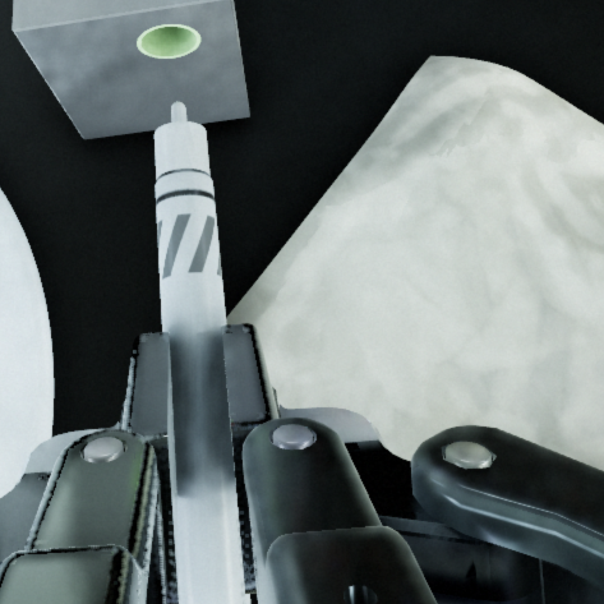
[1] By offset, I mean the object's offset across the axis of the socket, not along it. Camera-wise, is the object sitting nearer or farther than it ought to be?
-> farther

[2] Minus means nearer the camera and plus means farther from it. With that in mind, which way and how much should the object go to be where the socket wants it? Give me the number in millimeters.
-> -2.8 mm

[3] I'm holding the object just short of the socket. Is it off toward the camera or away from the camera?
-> It's off away from the camera.

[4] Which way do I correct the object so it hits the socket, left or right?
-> left

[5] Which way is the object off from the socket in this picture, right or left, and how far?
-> Right, 0.9 mm
